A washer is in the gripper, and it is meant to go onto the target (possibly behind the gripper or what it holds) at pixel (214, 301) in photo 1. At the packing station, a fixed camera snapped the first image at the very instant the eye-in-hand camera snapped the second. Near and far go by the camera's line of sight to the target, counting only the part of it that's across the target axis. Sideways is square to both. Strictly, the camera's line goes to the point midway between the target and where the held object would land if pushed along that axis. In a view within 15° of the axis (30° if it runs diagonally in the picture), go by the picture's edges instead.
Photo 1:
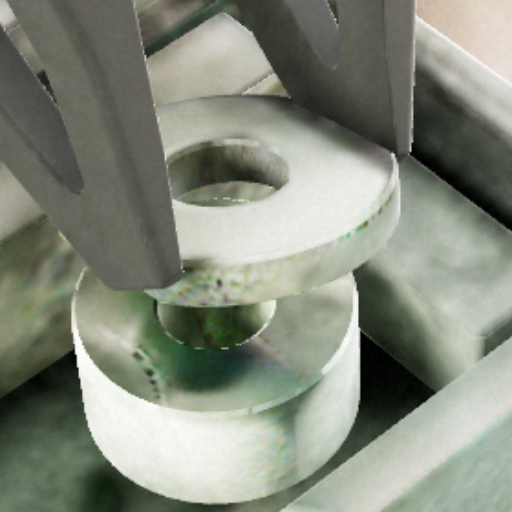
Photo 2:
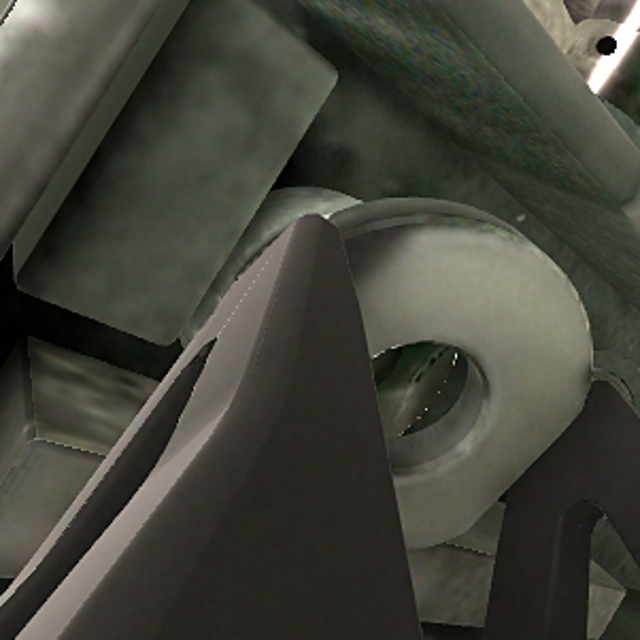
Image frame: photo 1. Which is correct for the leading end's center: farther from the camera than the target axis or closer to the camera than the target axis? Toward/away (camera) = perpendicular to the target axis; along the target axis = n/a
farther
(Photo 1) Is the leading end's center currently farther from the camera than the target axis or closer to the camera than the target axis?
farther
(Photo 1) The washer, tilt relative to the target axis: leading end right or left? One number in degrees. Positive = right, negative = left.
0.7
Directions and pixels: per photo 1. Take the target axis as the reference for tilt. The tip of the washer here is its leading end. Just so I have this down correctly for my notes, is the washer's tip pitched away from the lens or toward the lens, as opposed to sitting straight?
Toward
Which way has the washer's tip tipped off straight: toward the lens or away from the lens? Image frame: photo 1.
Toward the lens, by 17.4°.
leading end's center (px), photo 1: [229, 217]
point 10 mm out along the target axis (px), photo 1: [210, 254]
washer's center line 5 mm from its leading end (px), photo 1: [226, 185]
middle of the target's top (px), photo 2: [353, 346]
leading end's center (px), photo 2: [399, 377]
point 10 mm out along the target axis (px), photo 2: [385, 374]
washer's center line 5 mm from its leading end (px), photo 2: [409, 400]
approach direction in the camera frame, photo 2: [-0.57, -0.32, 0.76]
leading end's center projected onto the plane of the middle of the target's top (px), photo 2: [343, 331]
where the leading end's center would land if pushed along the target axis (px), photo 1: [235, 296]
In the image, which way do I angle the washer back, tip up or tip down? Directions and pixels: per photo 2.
Tip down
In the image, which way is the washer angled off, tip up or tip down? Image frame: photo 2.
Tip up
